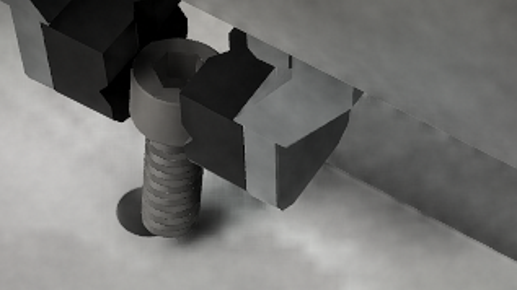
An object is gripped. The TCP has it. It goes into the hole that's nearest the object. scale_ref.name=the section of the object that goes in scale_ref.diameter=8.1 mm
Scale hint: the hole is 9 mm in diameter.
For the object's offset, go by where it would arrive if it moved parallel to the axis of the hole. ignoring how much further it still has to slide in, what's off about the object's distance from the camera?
it's too close
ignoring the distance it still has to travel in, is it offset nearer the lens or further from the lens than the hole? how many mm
nearer the lens, 2.5 mm
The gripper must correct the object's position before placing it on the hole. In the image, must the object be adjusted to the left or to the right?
To the left
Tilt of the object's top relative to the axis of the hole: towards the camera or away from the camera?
Away
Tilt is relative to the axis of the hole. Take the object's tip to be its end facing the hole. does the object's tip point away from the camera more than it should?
no
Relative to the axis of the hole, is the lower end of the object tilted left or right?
Left
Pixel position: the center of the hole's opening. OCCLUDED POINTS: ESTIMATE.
x=149, y=210
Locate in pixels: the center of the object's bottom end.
x=170, y=216
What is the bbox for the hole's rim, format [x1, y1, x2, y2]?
[117, 186, 180, 235]
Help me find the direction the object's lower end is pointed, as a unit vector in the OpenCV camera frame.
[-0.12, 0.67, 0.73]
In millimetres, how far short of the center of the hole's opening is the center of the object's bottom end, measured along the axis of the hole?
1.9 mm
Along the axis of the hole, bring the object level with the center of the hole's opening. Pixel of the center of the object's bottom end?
x=170, y=224
